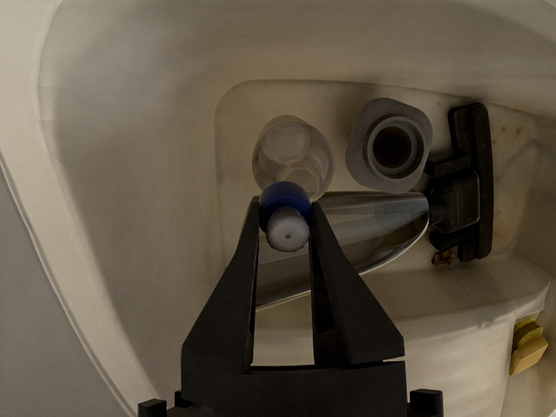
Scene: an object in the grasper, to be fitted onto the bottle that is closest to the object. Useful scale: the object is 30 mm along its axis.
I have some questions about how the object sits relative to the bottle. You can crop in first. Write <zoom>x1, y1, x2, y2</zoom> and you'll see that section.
<zoom>230, 120, 360, 250</zoom>
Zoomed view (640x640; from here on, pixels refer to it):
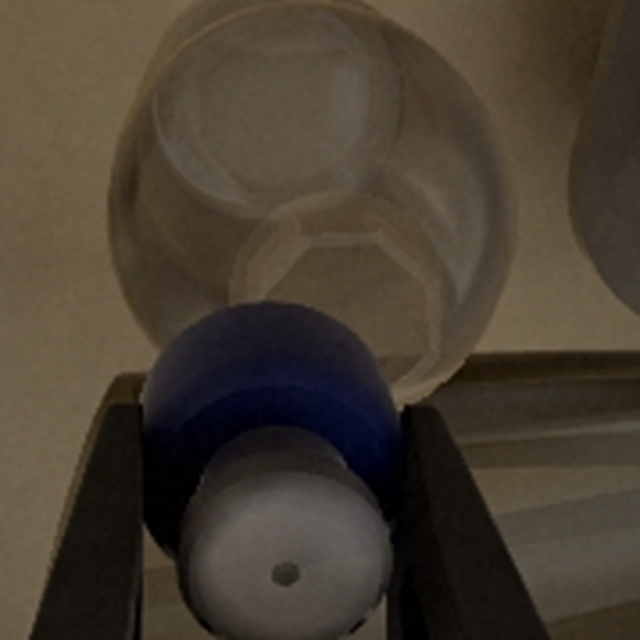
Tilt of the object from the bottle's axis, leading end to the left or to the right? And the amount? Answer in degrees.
0°
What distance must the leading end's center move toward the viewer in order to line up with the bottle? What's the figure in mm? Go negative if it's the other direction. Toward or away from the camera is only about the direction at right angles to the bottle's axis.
7.5
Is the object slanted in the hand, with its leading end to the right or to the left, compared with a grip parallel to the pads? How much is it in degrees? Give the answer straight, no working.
0°
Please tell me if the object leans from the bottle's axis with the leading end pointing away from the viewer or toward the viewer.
toward
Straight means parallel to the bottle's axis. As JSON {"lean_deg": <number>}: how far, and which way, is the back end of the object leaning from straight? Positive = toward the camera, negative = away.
{"lean_deg": -5}
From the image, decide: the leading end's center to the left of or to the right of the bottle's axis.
left
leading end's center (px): (265, 421)
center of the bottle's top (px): (346, 325)
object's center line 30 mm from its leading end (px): (285, 574)
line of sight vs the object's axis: 26°
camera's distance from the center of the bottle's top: 14.5 cm
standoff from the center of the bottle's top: 3.3 mm
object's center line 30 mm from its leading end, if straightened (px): (277, 546)
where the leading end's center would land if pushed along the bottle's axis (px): (264, 410)
